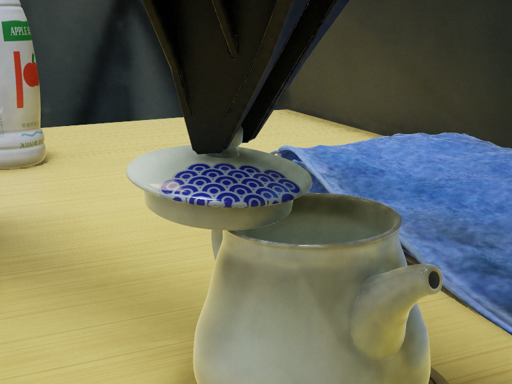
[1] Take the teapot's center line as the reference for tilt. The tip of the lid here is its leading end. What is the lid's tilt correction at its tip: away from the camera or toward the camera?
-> The tip needs 4.0° toward the camera.
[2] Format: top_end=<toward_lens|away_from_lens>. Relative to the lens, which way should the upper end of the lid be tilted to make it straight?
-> top_end=away_from_lens
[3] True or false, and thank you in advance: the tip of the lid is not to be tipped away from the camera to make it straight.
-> True
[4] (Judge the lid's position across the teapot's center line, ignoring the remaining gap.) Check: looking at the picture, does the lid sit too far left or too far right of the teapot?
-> Too far left
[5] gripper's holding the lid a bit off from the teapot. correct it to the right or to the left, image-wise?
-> to the right
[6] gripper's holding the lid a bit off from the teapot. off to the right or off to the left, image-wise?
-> to the left
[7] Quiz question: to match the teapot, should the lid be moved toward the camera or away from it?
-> Toward it
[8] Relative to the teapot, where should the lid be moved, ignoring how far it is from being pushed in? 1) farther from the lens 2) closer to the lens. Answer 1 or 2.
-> 2
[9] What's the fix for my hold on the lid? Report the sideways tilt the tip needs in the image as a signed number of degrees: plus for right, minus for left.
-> 5.7°
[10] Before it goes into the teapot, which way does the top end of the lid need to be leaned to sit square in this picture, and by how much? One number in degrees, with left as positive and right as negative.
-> 5.7°
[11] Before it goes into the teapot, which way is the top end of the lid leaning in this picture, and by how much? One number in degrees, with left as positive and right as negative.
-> -5.7°
